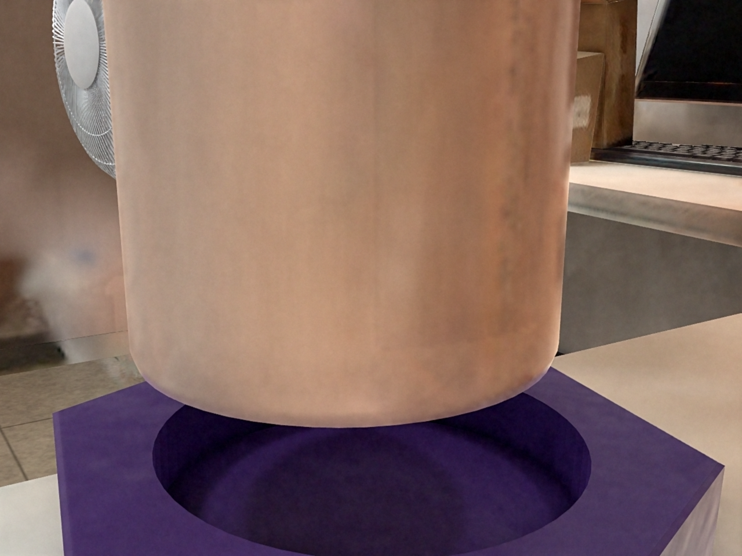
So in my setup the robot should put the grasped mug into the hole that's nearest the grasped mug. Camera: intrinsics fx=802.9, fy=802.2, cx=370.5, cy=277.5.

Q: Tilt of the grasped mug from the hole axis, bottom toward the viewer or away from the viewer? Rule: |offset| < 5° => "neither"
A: neither
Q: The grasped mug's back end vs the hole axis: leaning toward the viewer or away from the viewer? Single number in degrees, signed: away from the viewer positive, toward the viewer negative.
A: -0.1
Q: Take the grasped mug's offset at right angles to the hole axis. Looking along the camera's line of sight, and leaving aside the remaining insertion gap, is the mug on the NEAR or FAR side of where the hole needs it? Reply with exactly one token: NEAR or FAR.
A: FAR
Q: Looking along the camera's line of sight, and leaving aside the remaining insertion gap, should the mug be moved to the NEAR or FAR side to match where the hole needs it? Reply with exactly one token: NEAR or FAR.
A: NEAR
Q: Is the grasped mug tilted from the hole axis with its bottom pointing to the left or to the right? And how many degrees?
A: 1.3° right
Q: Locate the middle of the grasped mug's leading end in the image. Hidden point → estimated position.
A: (345, 346)
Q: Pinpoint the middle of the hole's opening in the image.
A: (372, 435)
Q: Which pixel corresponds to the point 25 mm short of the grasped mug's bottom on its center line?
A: (345, 222)
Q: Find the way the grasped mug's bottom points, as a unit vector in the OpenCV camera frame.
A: [0.00, 0.97, 0.25]
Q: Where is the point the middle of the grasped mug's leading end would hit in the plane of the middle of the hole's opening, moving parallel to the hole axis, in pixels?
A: (344, 428)
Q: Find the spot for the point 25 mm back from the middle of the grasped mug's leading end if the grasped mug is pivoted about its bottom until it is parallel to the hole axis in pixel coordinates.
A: (347, 222)
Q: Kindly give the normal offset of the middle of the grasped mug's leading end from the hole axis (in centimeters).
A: 0.6
